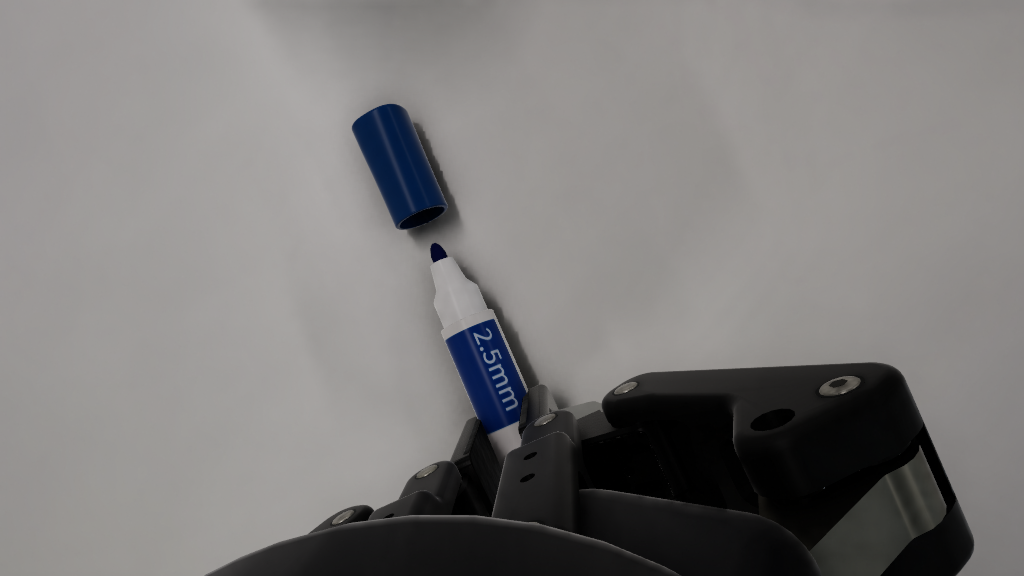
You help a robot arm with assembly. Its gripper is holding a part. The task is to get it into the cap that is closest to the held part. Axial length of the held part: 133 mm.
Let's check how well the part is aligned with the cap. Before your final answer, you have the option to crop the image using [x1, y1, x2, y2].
[320, 180, 520, 380]
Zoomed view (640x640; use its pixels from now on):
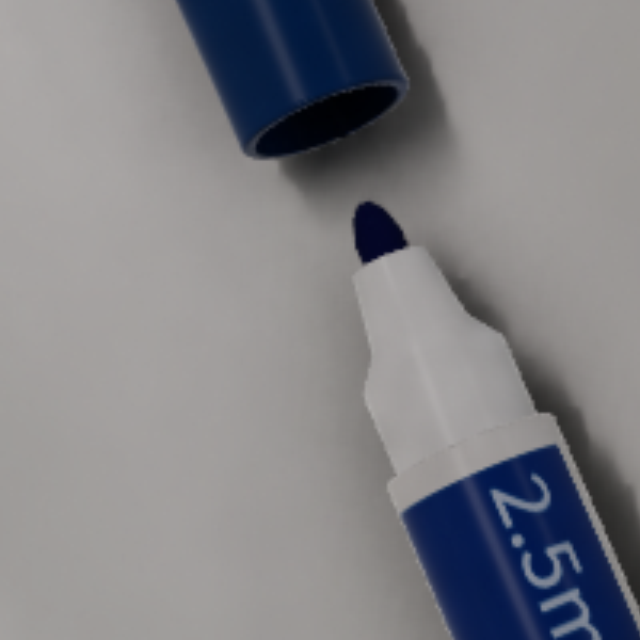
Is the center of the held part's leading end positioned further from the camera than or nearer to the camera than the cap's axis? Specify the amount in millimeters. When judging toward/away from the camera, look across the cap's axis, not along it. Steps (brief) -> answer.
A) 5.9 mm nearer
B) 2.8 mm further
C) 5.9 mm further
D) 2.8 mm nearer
Leading end at x=362, y=202, cap at x=327, y=121
Gap along the axis ≈ 8.8 mm
Pushed straight in, it lands at x=324, y=113
Its miss has a component of 8.4 px nearer to the camera
Scale that way ≈ 2.98 px/mm
Offset = 8.4 / 2.98 = 2.8 mm
Answer: D
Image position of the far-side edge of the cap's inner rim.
x=335, y=139
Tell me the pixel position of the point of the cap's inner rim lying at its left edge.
x=255, y=151
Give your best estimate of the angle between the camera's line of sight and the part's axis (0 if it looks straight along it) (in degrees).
75°
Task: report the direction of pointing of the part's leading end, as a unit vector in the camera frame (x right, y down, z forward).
[-0.40, -0.90, 0.15]
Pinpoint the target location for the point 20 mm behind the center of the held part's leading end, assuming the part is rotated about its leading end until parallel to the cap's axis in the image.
x=453, y=408
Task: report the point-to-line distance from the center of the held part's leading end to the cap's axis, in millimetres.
2.8 mm
